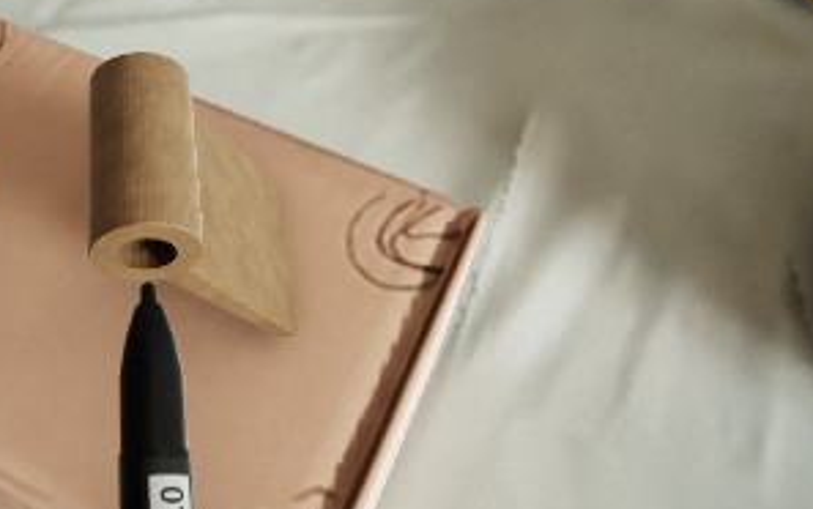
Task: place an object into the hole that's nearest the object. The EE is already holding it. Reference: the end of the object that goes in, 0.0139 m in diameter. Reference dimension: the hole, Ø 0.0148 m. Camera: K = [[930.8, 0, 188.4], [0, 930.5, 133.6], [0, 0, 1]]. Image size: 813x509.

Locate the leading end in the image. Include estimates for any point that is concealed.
[147, 279]
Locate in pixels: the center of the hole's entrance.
[146, 254]
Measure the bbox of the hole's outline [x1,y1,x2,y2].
[115, 238, 177, 269]
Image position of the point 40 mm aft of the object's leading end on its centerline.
[154, 465]
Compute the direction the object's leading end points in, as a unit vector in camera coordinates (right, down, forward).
[-0.06, -0.88, 0.48]
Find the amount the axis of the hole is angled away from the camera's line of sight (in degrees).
60°
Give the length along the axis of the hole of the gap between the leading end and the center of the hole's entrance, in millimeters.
11 mm
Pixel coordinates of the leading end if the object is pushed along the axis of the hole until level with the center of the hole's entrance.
[146, 237]
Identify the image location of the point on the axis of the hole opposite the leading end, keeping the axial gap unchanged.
[148, 295]
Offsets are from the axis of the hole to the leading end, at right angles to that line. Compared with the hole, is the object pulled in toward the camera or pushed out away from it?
Pulled in
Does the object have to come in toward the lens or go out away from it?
out
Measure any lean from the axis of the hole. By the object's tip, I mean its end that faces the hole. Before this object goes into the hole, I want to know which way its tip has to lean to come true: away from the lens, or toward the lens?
Away from the lens
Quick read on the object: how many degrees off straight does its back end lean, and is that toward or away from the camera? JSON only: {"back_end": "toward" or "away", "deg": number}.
{"back_end": "away", "deg": 8}
